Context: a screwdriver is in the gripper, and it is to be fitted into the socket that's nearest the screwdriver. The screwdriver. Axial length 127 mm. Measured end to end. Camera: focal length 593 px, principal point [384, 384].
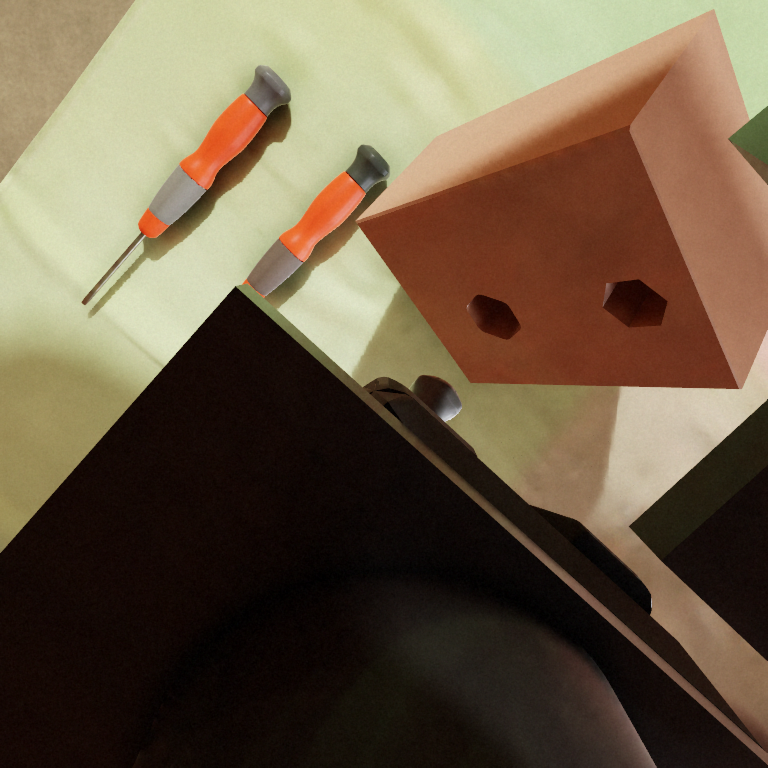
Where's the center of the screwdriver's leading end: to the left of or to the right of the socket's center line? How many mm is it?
0.1 mm left
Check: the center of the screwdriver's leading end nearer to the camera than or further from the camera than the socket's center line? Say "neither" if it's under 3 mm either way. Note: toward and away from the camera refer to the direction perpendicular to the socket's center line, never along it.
Further
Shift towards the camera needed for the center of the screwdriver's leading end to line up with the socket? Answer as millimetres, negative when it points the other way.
5.5
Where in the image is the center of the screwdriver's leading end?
[441, 388]
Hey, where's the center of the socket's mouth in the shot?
[493, 317]
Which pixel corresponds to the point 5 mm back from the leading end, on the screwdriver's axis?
[433, 400]
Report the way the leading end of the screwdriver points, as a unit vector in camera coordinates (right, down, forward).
[0.55, -0.72, 0.42]
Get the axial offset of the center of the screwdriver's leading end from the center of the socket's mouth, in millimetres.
28.1
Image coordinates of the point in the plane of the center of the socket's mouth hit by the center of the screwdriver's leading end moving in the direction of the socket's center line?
[486, 325]
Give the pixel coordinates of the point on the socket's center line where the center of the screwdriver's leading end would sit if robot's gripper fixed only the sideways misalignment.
[446, 381]
